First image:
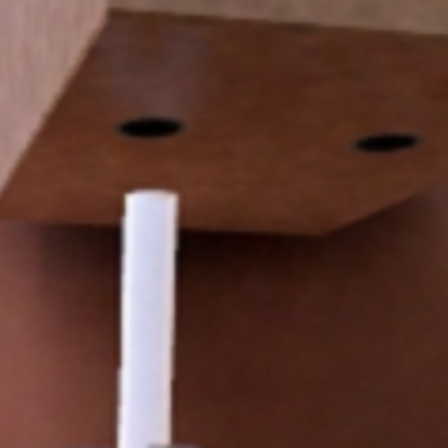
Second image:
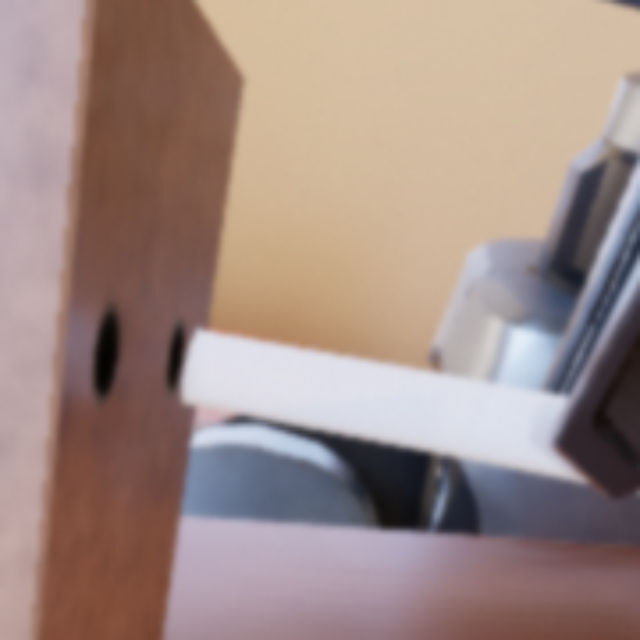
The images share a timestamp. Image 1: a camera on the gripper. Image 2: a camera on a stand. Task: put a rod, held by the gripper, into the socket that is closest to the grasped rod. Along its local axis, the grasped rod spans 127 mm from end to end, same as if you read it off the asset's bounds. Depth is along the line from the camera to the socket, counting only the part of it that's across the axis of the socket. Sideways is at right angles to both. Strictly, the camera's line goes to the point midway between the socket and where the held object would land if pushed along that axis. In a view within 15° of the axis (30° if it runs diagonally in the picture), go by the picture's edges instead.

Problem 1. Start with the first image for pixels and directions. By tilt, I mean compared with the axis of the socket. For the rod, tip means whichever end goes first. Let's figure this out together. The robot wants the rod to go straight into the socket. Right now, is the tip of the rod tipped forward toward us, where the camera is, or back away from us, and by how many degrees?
Forward toward us, 4 degrees.

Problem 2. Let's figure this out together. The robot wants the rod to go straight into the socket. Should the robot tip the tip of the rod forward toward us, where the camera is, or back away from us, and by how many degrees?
Back away from us, 4 degrees.
